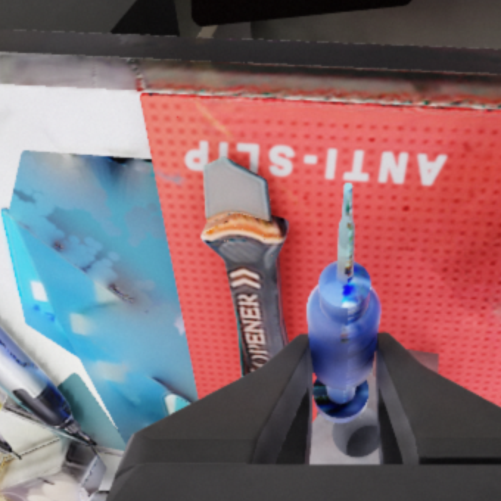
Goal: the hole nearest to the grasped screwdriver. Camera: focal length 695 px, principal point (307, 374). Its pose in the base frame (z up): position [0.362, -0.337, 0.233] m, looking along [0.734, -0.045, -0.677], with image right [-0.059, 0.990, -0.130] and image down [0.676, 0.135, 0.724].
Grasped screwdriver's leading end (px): (340, 397)
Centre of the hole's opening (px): (358, 431)
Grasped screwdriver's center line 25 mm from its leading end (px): (341, 373)
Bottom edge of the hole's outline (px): (358, 457)
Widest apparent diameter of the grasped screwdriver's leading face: 54 px
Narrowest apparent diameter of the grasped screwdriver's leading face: 52 px
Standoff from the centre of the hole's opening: 18.5 mm
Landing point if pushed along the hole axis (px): (352, 415)
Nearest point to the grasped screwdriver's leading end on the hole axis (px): (346, 415)
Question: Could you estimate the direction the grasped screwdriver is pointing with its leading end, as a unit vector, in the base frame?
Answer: [0.90, 0.03, -0.43]
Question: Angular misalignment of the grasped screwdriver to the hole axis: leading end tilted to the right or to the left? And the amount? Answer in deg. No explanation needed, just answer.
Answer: 13° left
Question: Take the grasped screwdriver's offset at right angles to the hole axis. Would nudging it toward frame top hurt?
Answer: Yes
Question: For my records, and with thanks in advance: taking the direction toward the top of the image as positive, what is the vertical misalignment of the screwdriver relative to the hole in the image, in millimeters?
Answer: +5.7 mm
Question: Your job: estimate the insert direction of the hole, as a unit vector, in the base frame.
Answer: [0.88, 0.26, -0.40]
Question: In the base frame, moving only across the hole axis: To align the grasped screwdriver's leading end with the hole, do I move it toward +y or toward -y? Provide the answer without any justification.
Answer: +y
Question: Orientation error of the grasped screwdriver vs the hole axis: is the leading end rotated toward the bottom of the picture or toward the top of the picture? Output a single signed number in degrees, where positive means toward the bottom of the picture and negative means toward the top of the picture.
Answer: -3
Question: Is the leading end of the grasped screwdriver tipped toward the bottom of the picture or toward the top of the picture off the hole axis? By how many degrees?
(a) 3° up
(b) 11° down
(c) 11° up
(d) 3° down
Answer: a
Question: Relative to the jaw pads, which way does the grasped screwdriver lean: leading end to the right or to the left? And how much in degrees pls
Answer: 2° left
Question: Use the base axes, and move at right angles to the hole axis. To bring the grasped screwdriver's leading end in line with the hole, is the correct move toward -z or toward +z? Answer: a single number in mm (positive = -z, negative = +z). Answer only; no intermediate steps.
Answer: -5.2
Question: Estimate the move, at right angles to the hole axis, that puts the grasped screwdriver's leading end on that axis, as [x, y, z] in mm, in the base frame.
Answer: [1.6, 2.4, 5.2]
